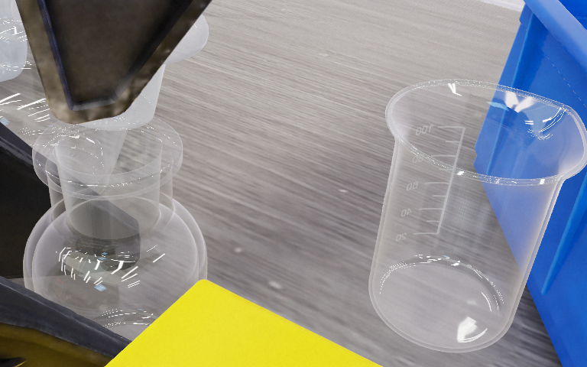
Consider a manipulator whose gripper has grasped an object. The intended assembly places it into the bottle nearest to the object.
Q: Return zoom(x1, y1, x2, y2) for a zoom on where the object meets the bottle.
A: zoom(30, 50, 220, 240)
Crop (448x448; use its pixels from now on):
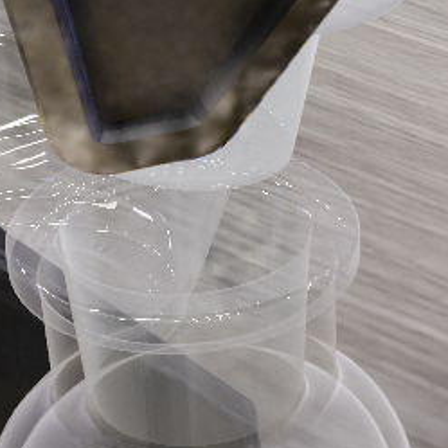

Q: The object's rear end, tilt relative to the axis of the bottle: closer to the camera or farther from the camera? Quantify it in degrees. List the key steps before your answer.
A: Lower end at (176, 132)
10 mm back along its center line: (186, 33)
If it were straight, that would be at (169, 33)
The difference has a component of 0.5 px farther from the camera
At about 4.87 px/mm, that's 0.5 / 4.87 = 0.1 mm
Its rear end leans asin(0.1 / 10) = 1° that way, so its lower end points closer to the camera
Final answer: Farther, 1°
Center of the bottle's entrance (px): (184, 222)
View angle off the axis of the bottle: 59°
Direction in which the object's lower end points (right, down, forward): [-0.22, 0.83, 0.51]
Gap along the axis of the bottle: 9.8 mm
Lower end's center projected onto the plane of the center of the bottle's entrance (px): (183, 223)
